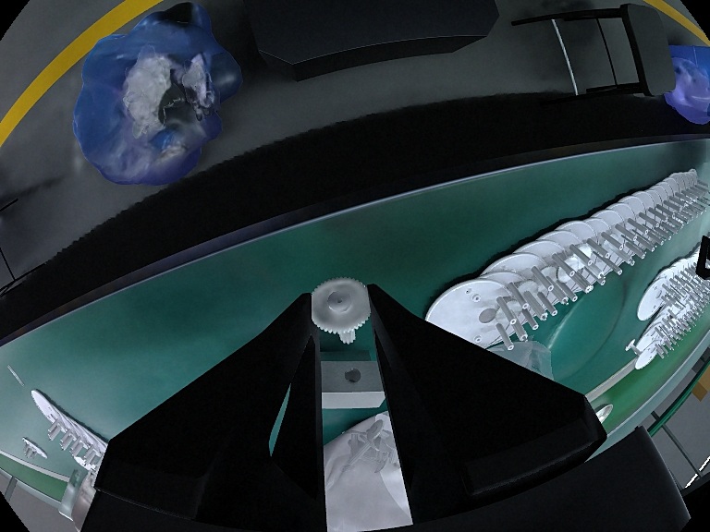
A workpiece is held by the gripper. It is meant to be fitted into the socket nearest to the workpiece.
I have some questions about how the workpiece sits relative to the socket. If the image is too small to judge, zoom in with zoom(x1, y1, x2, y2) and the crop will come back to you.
zoom(270, 250, 420, 400)
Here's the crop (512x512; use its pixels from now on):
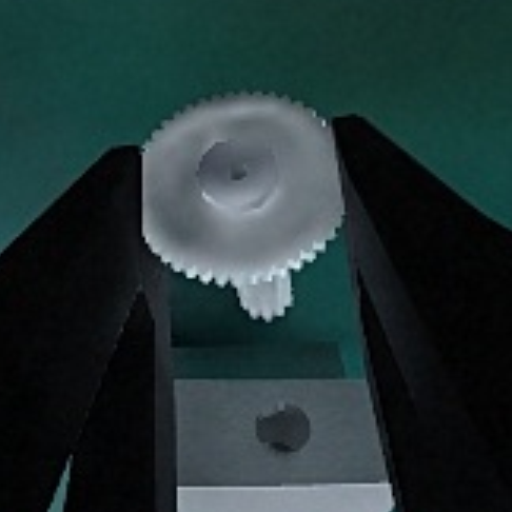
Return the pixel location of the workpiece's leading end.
(266, 297)
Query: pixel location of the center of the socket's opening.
(282, 428)
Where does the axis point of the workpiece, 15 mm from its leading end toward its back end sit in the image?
(252, 235)
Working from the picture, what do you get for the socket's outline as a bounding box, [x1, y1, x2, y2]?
[254, 402, 310, 454]
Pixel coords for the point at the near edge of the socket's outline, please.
(278, 453)
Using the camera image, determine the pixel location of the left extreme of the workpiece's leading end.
(241, 294)
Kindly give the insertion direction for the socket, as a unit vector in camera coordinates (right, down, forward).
[-0.09, 0.68, 0.73]
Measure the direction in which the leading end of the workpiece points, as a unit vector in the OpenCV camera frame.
[0.08, 0.63, 0.77]
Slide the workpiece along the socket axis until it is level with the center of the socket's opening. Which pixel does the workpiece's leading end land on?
(249, 408)
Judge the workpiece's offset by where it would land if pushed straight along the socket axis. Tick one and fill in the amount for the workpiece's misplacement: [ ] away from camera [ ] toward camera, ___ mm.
Away from camera, 2 mm
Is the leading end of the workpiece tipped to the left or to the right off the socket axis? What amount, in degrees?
Right, 9 deg
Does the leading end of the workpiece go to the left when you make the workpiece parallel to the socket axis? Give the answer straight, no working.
Yes
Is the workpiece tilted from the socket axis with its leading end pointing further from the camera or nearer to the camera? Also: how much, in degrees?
Further, 5 deg
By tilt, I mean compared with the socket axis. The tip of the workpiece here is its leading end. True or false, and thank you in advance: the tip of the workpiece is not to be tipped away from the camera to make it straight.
True
